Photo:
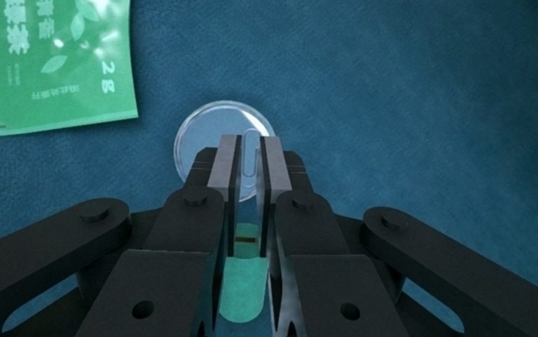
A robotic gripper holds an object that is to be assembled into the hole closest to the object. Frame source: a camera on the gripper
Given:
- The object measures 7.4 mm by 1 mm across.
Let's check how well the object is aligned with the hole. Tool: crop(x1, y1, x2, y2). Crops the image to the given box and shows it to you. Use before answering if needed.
crop(160, 80, 360, 280)
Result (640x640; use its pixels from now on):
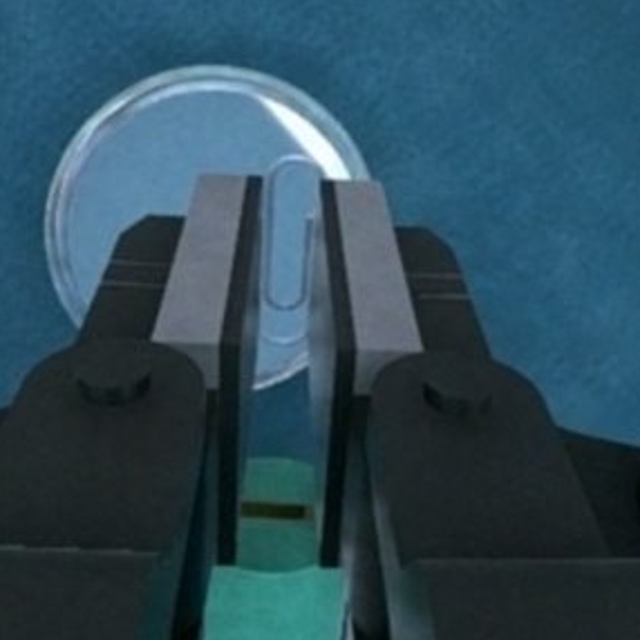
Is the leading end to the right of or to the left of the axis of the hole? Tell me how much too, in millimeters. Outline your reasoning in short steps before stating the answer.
Leading end at (282, 344), hole at (271, 510)
Gap along the axis ≈ 26.0 mm
Pushed straight in, it lands at (270, 507)
Its miss has a component of 1.2 px left
Scale that way ≈ 7.41 px/mm
Offset = 1.2 / 7.41 = 0.2 mm
Final answer: 0.2 mm left
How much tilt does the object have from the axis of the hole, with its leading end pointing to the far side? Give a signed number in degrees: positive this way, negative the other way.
+13
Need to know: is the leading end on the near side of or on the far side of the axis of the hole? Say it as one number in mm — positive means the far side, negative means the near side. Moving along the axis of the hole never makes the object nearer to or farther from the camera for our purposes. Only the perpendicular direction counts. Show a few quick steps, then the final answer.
Leading end at (282, 344), hole at (271, 510)
Gap along the axis ≈ 26.0 mm
Pushed straight in, it lands at (270, 507)
Its miss has a component of 3.2 px to the far side
Scale that way ≈ 5.09 px/mm
Offset = 3.2 / 5.09 = 0.6 mm
Final answer: +0.6
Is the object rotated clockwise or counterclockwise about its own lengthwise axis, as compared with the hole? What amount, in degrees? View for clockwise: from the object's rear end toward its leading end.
4 deg counterclockwise
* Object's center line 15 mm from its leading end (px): (287, 250)
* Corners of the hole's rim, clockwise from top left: (238, 502), (305, 505), (305, 519), (237, 516)
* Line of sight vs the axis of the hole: 48 deg
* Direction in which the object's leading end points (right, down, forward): [-0.08, 0.74, 0.66]
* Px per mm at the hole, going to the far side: 5.1
